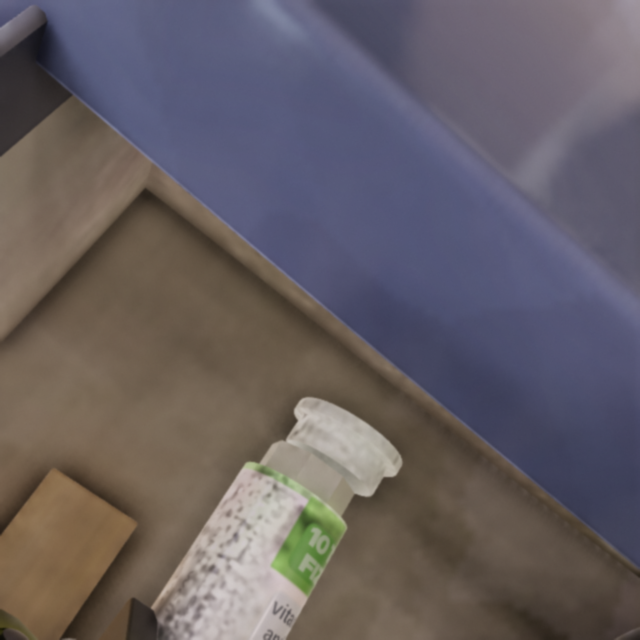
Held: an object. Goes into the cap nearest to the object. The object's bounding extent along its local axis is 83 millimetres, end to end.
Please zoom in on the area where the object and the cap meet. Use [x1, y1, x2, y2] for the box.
[130, 280, 490, 640]
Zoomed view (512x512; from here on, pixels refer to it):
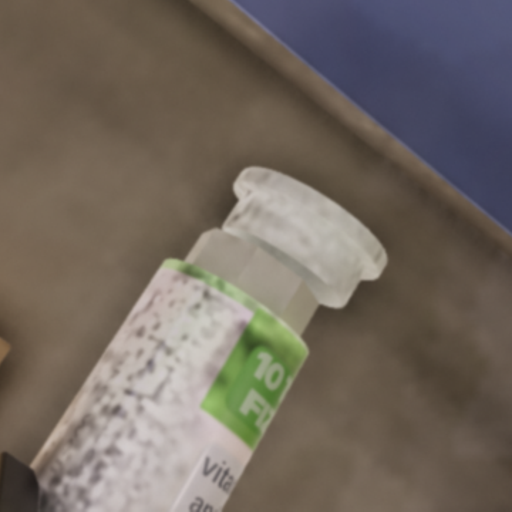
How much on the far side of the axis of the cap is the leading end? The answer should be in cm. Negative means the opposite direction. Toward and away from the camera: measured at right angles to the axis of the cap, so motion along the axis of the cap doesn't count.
-2.0
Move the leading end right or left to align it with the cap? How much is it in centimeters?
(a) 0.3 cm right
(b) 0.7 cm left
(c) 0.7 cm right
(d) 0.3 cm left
a
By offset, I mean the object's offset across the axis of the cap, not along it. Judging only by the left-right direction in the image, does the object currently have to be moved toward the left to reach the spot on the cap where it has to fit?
No
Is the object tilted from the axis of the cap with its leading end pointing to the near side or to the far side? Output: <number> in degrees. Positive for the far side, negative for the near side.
3
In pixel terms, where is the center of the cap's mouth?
(282, 267)
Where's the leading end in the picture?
(260, 267)
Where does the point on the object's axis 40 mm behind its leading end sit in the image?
(127, 481)
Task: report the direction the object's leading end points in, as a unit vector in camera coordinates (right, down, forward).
[0.52, -0.75, 0.41]
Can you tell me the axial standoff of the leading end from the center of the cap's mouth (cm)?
0.6 cm
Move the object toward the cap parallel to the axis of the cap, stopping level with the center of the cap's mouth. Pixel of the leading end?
(278, 238)
